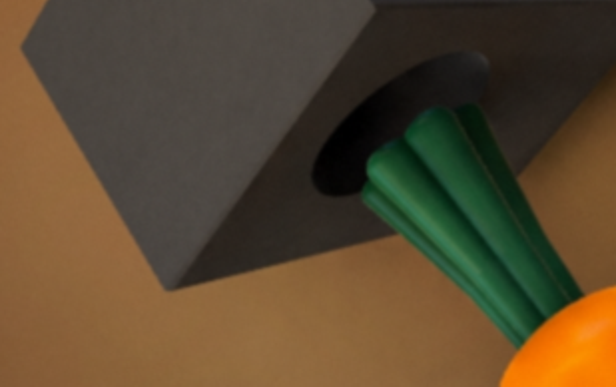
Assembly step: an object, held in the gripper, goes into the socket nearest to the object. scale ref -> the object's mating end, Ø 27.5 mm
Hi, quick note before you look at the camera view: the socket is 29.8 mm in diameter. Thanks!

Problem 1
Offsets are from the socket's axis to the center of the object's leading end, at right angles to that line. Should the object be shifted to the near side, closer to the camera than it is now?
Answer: No
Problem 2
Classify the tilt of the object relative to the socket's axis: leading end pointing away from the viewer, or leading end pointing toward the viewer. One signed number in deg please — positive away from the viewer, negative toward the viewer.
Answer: 0.5
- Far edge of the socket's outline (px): (426, 156)
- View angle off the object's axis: 67.7°
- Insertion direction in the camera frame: [-0.59, -0.69, 0.42]
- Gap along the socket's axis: 4.0 mm
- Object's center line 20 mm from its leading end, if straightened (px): (499, 257)
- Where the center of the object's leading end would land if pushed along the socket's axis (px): (398, 122)
